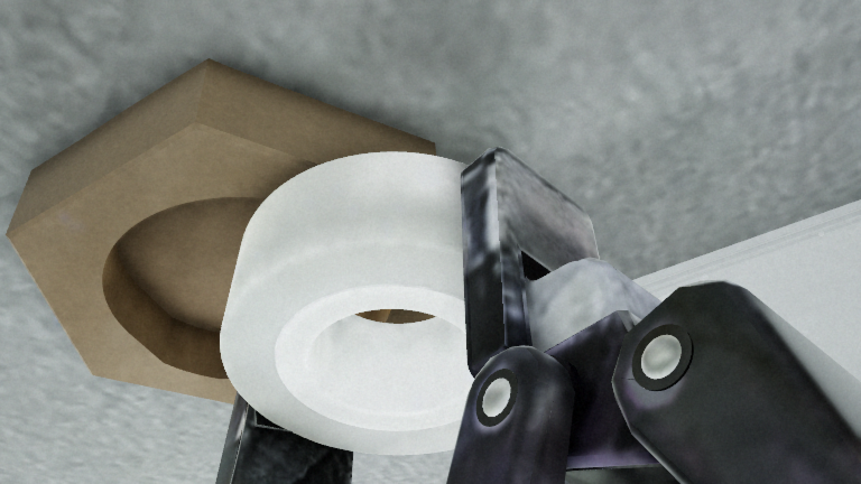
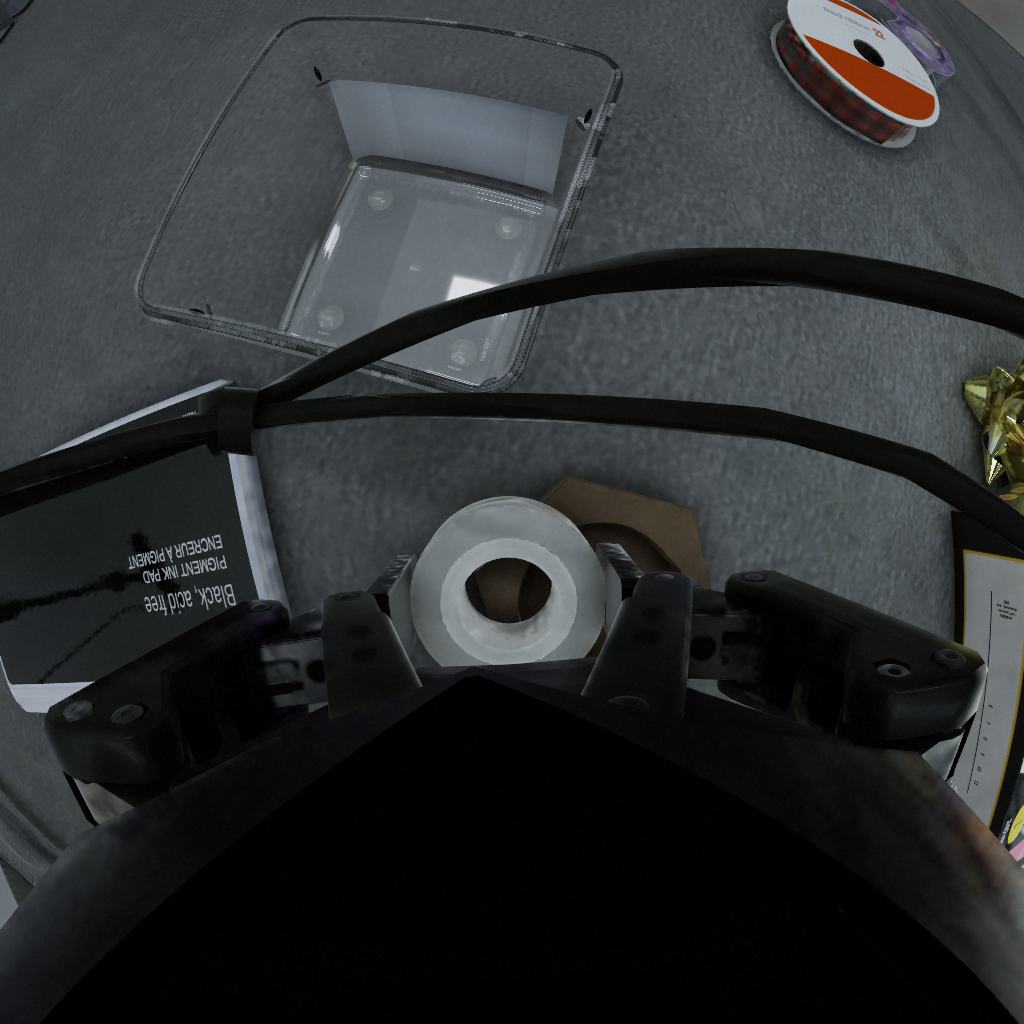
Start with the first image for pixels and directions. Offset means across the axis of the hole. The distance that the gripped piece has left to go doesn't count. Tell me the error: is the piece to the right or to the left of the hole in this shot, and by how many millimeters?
To the right, 25.8 millimeters

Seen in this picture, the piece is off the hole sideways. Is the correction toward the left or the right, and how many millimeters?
Toward the left, 25.8 mm

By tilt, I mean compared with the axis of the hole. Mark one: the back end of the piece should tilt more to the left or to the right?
right

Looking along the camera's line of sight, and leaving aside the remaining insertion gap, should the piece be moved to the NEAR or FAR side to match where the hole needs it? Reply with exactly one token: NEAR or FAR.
FAR

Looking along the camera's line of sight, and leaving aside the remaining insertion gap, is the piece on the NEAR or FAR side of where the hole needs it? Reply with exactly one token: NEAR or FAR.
NEAR

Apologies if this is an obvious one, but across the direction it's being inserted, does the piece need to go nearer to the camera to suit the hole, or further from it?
further

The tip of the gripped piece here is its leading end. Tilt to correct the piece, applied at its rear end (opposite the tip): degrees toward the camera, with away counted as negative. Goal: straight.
-3°
